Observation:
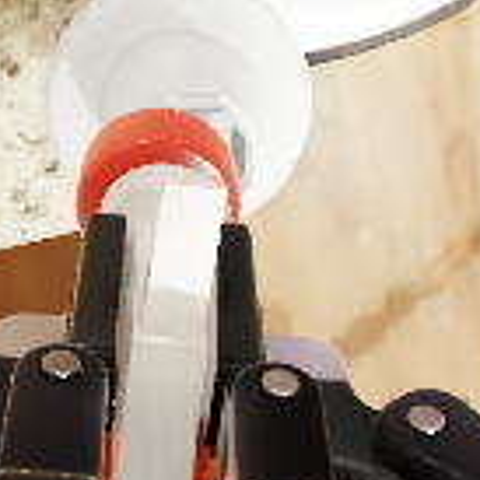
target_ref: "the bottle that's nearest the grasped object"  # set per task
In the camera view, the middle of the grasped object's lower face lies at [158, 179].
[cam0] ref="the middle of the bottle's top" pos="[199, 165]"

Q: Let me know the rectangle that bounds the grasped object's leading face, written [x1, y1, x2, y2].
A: [80, 107, 236, 246]

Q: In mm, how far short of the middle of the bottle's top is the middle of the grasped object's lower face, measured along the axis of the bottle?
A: Unclear when looking along the axis: about 0 to 21 mm. A side view would help.

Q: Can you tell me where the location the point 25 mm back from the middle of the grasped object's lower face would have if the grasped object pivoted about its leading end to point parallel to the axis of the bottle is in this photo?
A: [162, 211]

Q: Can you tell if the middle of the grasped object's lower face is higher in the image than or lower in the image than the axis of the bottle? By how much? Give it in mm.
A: 1.5 mm lower

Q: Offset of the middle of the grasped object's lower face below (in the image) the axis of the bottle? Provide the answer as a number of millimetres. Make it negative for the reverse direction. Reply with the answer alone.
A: 1.5

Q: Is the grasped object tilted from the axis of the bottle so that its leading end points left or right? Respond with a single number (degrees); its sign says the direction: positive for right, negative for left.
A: 1.7

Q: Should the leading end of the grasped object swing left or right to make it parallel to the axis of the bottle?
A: Left

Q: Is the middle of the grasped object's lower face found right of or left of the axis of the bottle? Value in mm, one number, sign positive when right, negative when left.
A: -9.3

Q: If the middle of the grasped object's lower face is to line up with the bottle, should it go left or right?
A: Right

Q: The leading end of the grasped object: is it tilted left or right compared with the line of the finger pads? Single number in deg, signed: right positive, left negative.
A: -0.5

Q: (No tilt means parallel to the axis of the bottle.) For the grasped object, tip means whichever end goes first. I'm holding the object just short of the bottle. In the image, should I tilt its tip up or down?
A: Down

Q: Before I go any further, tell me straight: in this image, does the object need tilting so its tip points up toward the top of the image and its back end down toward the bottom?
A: No
